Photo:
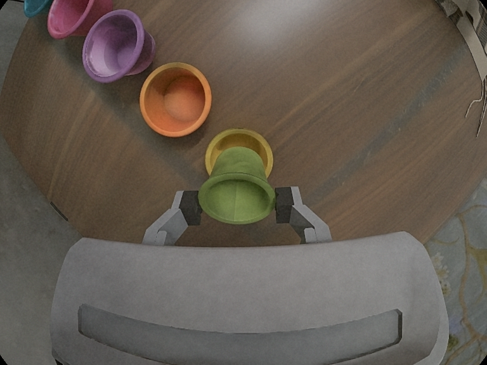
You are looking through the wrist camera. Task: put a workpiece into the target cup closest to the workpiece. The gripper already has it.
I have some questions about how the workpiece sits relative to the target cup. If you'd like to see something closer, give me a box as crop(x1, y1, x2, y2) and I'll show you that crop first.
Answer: crop(180, 120, 300, 240)
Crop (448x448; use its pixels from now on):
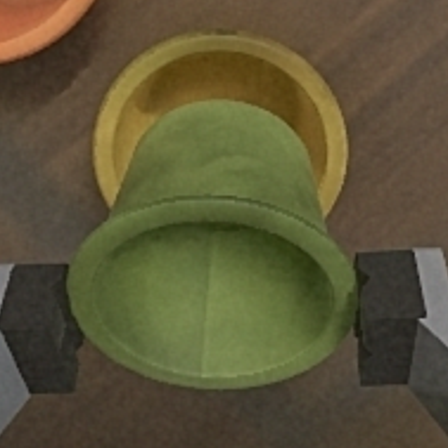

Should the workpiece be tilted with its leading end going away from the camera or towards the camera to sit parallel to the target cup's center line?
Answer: away

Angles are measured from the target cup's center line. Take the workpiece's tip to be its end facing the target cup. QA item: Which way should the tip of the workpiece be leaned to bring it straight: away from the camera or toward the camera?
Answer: The tip should be leaned 19° away from the camera.

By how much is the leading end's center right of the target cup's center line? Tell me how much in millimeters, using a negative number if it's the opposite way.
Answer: 0.6
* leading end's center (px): (221, 170)
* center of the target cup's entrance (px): (219, 158)
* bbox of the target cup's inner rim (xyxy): [112, 52, 327, 254]
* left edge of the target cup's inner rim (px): (111, 150)
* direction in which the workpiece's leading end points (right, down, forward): [0.02, -0.70, 0.72]
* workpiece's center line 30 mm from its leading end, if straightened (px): (217, 231)
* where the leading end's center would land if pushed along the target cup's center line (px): (222, 156)
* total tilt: 19°
